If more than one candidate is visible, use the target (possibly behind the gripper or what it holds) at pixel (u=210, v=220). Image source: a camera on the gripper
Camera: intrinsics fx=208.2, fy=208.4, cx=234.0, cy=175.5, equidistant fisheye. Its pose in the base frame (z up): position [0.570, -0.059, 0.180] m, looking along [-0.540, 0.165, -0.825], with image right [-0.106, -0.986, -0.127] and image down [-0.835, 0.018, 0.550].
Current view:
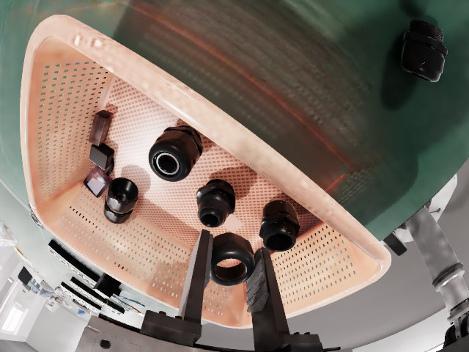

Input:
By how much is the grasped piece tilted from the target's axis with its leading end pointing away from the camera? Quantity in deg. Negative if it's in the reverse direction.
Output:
23
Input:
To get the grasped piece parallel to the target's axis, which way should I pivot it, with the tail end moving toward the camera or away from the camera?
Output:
Away
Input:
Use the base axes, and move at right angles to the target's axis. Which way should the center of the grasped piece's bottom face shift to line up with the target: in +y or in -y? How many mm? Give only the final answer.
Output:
+y, 19.7 mm
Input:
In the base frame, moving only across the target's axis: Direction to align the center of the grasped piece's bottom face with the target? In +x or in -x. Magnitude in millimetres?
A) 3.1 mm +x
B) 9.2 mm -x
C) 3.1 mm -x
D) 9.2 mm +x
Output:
D
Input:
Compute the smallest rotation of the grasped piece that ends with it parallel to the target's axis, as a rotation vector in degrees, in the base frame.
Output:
[-15, -19, 0]
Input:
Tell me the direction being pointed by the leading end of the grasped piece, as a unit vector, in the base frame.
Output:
[-0.32, 0.25, -0.91]
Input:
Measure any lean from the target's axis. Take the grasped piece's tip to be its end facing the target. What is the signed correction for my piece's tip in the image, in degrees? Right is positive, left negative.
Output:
8°
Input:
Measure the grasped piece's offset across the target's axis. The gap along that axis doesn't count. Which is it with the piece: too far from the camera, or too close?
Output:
Too far from the camera, 2.8 mm.
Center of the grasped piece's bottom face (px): (227, 251)
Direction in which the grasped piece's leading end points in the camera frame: [-0.10, -0.23, 0.97]
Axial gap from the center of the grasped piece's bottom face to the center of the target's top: 28.1 mm
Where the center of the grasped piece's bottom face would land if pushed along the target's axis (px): (232, 227)
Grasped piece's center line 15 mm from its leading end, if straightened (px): (225, 266)
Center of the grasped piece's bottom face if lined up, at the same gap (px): (203, 244)
